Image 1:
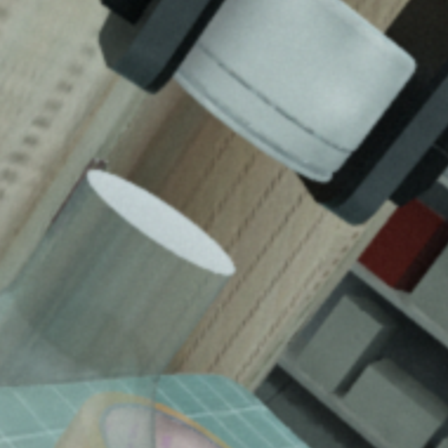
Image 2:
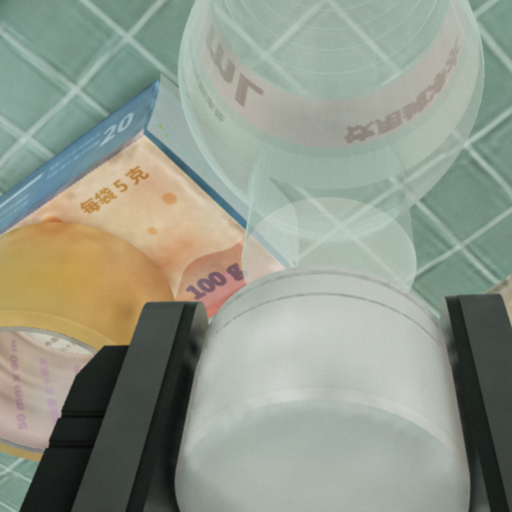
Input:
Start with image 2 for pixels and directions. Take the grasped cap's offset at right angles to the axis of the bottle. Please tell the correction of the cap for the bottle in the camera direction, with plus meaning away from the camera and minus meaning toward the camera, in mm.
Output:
+1.6 mm
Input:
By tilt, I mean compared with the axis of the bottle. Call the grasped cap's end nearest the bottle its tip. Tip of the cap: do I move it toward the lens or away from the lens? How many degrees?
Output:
Toward the lens, 5°
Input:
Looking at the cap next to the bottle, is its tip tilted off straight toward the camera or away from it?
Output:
Its tip is tilted off away from the camera.
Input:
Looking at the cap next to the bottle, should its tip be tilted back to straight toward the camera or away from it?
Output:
Its tip should be tilted back toward the camera.
